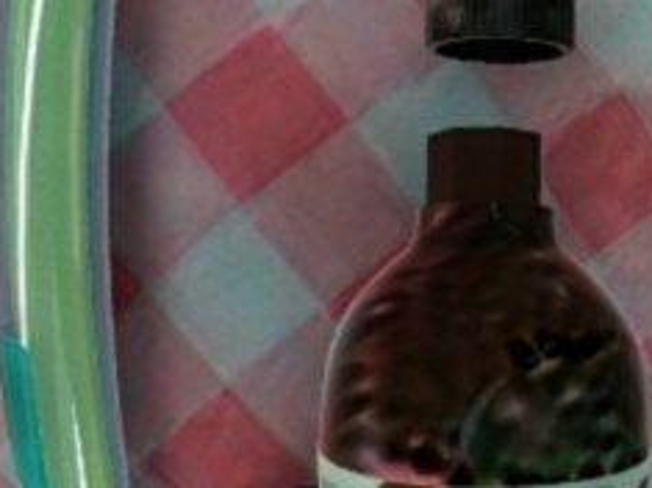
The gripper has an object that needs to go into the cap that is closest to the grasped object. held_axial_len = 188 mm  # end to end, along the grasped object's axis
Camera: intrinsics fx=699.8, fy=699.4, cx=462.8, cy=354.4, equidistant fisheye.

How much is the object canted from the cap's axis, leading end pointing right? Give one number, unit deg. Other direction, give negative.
-0.8

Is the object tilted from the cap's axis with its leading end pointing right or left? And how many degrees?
Left, 0.8°

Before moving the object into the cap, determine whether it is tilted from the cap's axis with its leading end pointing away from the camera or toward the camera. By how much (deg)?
Away, 7.7°

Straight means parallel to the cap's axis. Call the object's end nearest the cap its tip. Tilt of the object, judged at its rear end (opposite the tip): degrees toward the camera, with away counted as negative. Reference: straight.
7.7°

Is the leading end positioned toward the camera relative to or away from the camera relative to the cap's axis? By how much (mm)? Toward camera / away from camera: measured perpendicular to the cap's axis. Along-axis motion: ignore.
Hard to tell from this view: probably between 5.0 mm toward and 7.0 mm away. I'd look again from closer, or from another side.

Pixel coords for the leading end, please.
x=486, y=137

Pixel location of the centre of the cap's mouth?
x=499, y=51

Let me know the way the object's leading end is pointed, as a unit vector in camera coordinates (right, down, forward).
[0.01, -0.99, -0.10]

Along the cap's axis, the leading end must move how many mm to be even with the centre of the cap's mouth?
16.5 mm

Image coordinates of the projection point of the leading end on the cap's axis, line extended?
x=497, y=136

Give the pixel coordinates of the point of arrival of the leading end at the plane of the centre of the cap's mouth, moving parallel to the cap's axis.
x=487, y=55

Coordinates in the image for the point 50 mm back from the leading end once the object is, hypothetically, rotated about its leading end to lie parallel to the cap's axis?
x=481, y=385
